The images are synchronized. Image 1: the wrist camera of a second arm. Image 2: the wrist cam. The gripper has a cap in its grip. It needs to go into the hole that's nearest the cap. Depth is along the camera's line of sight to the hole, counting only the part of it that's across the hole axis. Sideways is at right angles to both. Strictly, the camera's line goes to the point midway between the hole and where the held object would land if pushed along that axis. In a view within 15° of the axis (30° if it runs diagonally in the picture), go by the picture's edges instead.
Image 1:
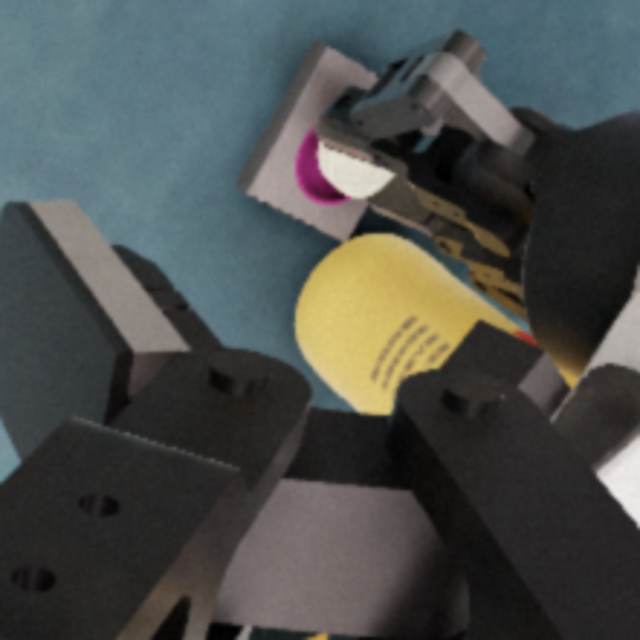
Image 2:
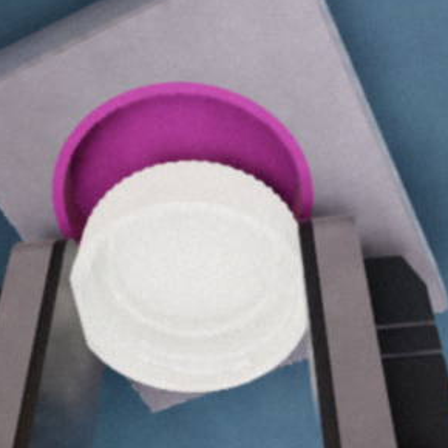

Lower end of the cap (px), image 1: (352, 146)
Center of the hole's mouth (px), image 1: (337, 159)
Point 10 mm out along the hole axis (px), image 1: (350, 168)
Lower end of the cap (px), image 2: (193, 253)
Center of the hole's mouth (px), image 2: (182, 203)
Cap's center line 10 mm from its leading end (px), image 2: (190, 300)
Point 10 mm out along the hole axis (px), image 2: (179, 247)
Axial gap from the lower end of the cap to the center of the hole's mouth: 1.8 mm
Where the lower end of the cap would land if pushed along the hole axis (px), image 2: (193, 245)
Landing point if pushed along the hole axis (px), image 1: (350, 144)

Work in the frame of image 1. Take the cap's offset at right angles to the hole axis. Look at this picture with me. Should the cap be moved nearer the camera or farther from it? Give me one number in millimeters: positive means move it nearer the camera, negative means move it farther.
+1.1 mm

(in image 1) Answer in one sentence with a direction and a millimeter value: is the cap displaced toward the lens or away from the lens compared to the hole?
It is displaced 1.1 mm away from the lens.

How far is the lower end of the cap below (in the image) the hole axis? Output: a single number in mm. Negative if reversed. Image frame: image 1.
-6.7

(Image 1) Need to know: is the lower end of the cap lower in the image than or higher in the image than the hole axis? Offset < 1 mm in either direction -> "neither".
Higher

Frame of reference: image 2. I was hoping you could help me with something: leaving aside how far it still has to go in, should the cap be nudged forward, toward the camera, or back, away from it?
forward

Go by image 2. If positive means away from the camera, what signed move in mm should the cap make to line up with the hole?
-6.6 mm

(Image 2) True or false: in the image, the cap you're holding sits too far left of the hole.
False

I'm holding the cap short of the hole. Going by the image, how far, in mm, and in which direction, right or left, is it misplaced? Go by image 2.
1.7 mm, right

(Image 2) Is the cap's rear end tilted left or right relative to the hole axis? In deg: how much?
Left, 1°

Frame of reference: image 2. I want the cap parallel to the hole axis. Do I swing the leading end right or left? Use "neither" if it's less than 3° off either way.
neither
